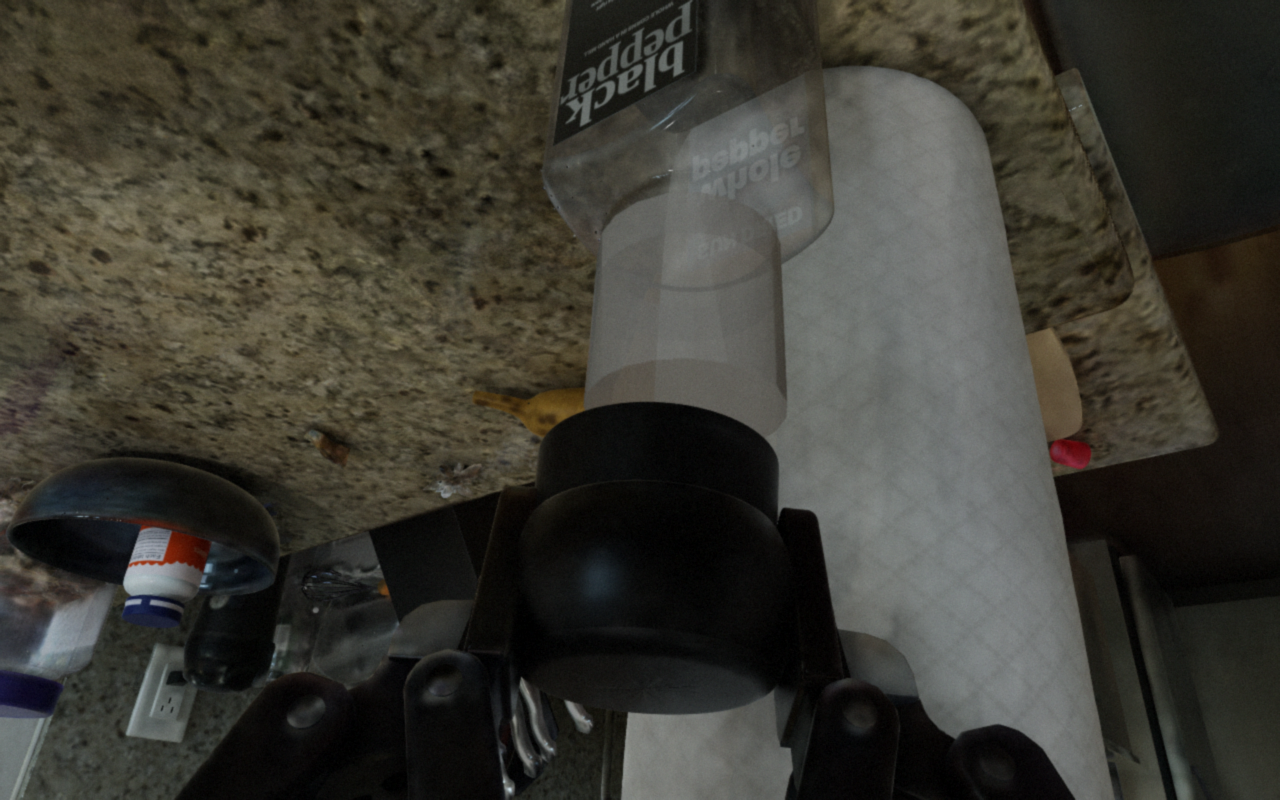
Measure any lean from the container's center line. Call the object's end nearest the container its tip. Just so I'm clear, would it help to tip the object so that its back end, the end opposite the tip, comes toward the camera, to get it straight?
No
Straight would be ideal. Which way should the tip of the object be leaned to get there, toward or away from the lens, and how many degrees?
Toward the lens, 4°
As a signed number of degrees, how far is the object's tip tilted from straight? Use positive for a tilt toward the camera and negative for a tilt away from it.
-4°
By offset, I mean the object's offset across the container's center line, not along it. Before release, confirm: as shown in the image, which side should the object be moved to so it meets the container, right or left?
Right
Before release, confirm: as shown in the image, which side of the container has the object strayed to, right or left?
Left
